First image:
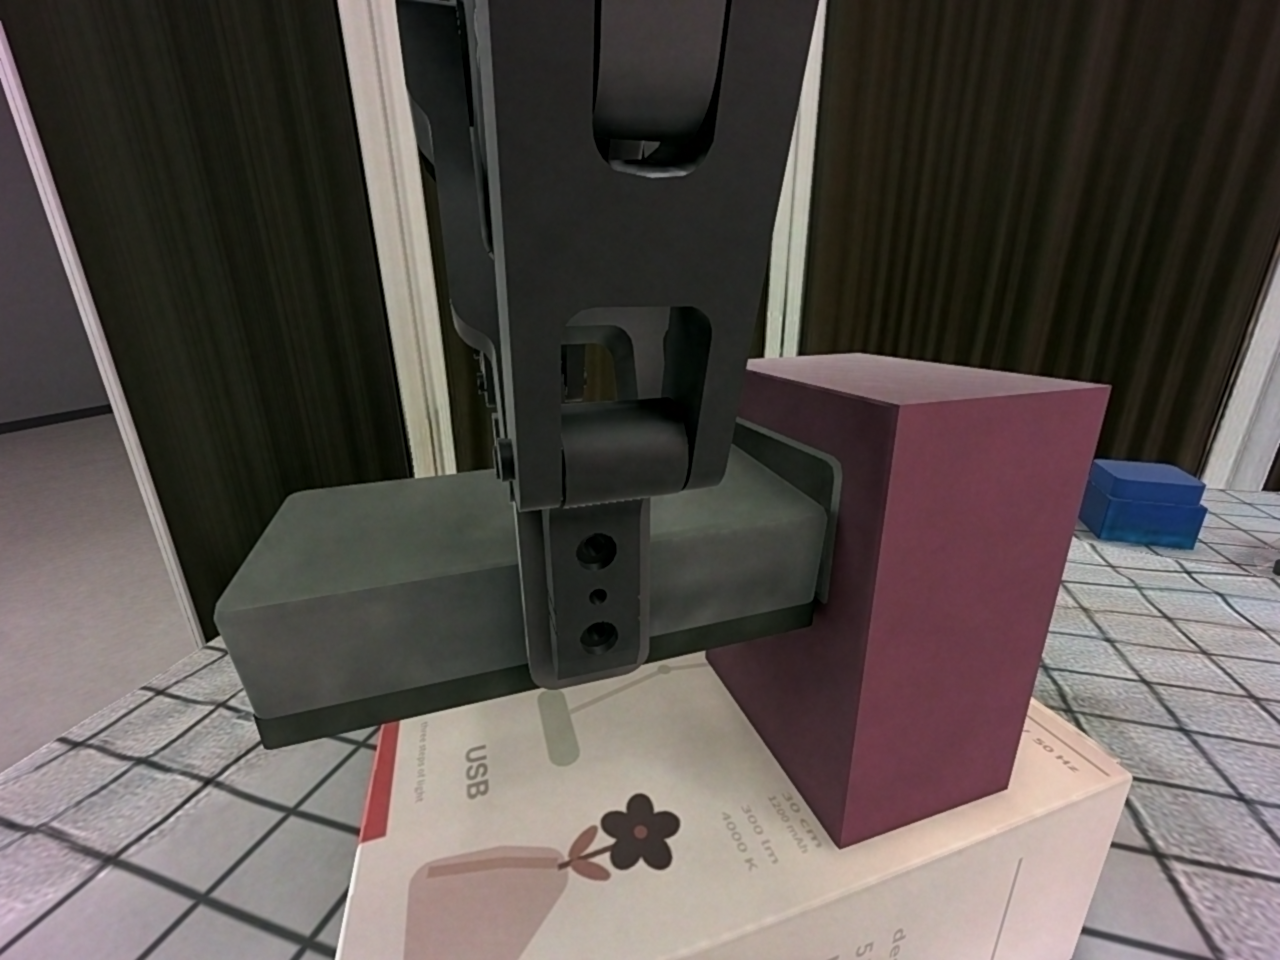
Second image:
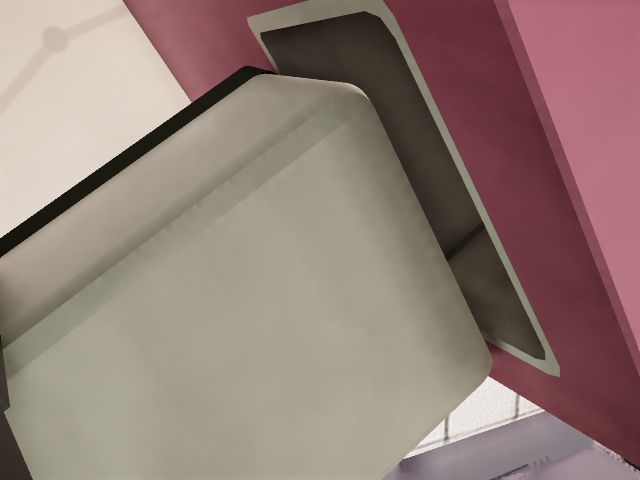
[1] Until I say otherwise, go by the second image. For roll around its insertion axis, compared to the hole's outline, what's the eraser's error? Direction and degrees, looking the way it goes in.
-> Clockwise 5°
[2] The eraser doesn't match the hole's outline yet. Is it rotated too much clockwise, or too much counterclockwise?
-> It's rotated too much clockwise.
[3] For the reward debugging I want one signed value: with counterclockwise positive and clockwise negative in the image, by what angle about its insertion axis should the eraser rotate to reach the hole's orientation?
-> 5°
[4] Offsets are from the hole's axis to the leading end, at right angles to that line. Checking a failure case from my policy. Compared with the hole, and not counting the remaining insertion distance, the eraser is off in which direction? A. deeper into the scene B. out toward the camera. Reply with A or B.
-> A
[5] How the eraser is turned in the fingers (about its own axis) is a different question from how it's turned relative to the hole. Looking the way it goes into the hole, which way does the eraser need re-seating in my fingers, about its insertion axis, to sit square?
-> Counterclockwise
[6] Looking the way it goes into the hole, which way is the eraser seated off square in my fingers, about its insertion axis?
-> Clockwise
